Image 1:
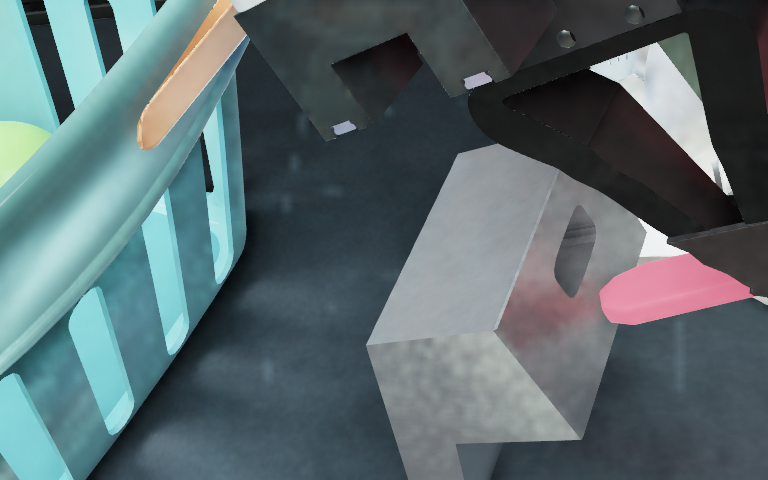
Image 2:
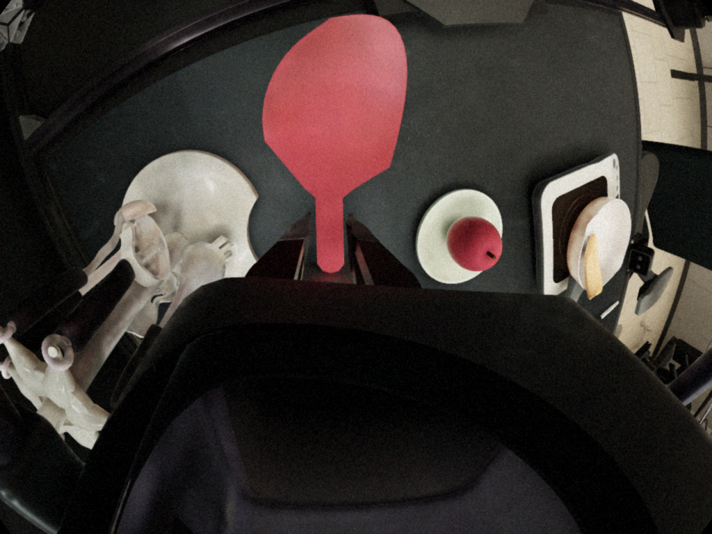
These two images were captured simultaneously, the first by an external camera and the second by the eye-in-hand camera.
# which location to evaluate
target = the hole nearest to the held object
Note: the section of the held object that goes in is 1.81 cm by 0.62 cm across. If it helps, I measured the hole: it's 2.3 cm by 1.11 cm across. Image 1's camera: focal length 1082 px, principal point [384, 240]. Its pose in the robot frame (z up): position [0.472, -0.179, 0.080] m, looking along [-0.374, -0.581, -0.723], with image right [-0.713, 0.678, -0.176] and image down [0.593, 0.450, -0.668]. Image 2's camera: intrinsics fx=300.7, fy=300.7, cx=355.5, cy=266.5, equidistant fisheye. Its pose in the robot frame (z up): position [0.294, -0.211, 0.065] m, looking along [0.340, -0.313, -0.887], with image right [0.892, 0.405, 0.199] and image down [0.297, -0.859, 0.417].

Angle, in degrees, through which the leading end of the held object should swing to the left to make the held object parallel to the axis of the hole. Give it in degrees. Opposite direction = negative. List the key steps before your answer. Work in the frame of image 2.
Leading end at [329, 269]
50 mm back along its center line: [333, 219]
If it were straight, that would be at [331, 214]
The difference has a component of 1.5 px to the right
At about 1.78 px/mm, that's 1.5 / 1.78 = 0.8 mm
Its tail end leans asin(0.8 / 50) = 1° that way, so its leading end points to the left
=> -1

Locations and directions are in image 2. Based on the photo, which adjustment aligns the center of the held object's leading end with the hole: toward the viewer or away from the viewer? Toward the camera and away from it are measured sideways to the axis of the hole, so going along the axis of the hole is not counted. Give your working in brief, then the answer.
Image 2: leading end at [329, 269], hole at [328, 287]
Image 1: leading end at [607, 299], hole at [575, 251]
Let g be the gap along the axis, d the offset away from image 2's camera, and s the offset to the right in image 2
s ≈ 0.8 mm
In image 2 it looks 12.6 mm out along the axis: 0.57 g + 0.82 d = 12.6
In image 1 it looks 5.2 mm out along the axis: 0.86 g + 0.29 d - 0.42 s = 5.2
Solving: g = 1.6 mm, d = 14.2 mm
=> toward

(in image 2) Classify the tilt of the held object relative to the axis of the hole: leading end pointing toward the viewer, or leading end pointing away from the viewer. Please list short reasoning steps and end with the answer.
Leading end at [329, 269]
50 mm back along its center line: [333, 219]
If it were straight, that would be at [331, 214]
The difference has a component of 4.4 px toward the viewer
At about 1.17 px/mm, that's 4.4 / 1.17 = 3.8 mm
Its tail end leans asin(3.8 / 50) = 4° that way, so its leading end points away from the viewer
=> away

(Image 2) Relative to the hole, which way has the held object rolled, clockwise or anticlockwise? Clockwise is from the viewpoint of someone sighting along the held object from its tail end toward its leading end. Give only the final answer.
clockwise
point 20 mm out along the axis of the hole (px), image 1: [654, 238]
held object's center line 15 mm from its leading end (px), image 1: [663, 288]
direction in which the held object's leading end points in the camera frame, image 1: [-0.70, 0.19, 0.69]
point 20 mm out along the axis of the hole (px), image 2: [328, 268]
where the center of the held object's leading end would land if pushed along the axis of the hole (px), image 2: [329, 270]
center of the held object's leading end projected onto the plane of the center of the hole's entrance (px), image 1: [601, 299]

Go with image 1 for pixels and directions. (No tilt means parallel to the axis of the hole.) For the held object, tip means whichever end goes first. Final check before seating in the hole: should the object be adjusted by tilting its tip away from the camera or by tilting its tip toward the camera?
It should be adjusted by tilting its tip 3° toward the camera.

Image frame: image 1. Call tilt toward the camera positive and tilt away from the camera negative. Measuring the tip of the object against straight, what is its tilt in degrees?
-3°
